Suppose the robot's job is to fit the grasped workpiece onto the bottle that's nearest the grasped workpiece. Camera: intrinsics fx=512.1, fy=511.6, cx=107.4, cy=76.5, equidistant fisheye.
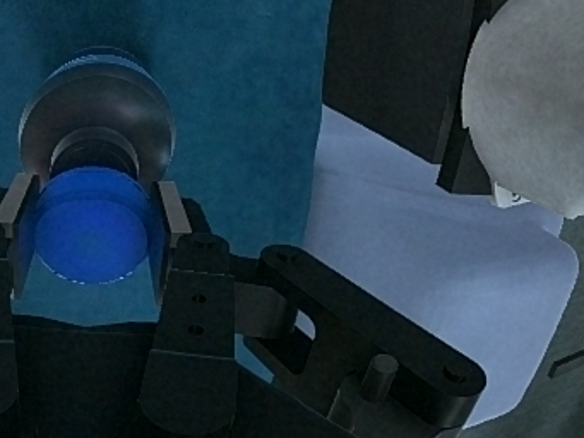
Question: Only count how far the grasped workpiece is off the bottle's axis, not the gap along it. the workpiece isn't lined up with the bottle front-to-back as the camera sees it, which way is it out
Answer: back, away from the camera
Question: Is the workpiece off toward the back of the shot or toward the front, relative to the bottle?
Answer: Toward the back
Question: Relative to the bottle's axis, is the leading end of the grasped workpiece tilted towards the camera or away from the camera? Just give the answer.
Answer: Towards
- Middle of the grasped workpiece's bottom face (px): (93, 213)
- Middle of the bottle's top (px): (93, 183)
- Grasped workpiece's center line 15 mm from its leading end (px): (92, 242)
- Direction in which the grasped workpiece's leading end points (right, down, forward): [0.00, -0.29, 0.96]
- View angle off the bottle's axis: 21 degrees
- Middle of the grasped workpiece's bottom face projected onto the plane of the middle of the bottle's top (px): (93, 203)
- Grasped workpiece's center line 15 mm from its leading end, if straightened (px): (92, 236)
